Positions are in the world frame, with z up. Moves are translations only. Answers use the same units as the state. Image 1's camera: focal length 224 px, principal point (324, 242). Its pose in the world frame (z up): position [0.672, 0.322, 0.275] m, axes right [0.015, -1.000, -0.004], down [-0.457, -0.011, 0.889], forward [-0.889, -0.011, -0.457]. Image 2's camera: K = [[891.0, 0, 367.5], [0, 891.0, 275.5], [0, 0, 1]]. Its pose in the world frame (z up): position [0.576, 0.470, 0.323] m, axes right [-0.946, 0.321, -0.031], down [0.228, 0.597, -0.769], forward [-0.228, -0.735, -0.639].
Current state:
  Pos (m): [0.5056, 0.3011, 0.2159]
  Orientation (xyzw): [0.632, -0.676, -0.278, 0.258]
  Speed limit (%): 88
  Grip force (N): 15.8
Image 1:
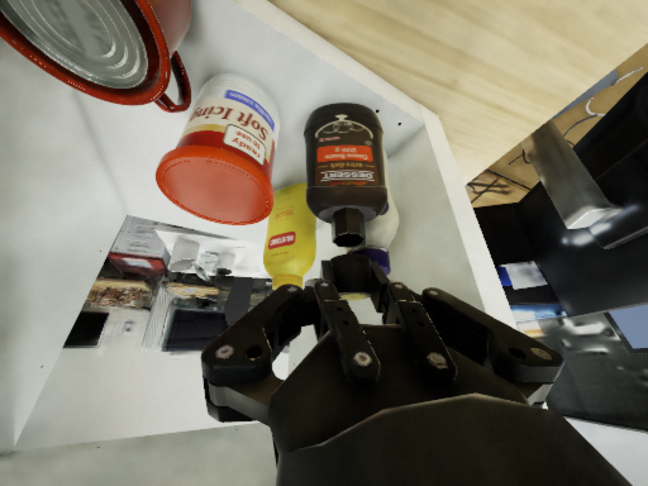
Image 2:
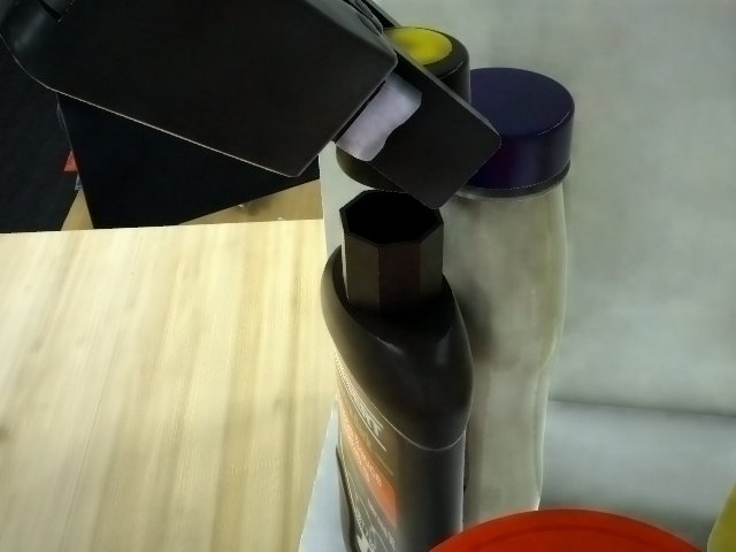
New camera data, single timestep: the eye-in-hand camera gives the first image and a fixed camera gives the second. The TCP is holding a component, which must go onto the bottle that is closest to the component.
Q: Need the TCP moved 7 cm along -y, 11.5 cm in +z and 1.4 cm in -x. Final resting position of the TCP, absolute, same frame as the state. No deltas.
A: [0.4916, 0.2311, 0.3309]

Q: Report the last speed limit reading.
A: 88%
